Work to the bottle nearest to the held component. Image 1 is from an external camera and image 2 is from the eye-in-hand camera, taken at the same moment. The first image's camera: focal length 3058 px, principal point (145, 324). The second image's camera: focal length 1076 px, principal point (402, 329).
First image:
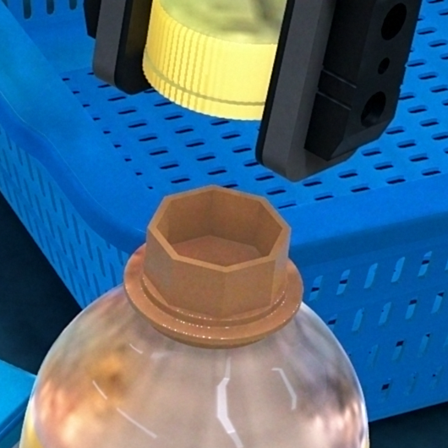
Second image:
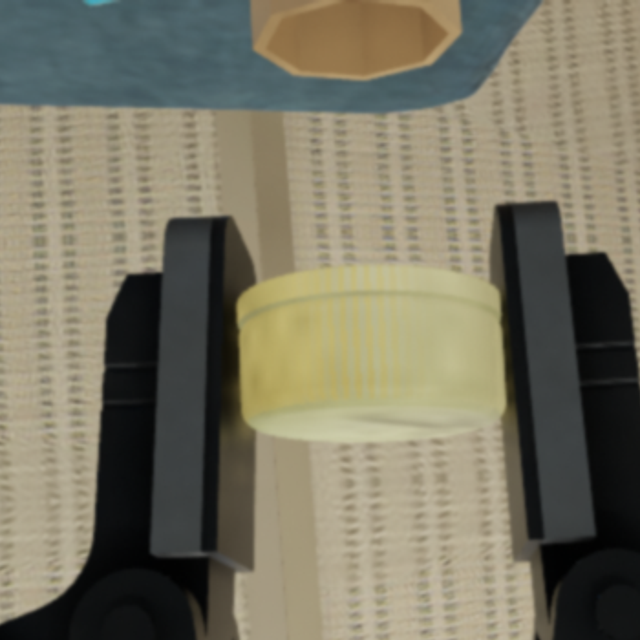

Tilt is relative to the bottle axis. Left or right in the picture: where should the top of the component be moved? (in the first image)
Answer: Left
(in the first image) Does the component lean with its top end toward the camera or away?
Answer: away
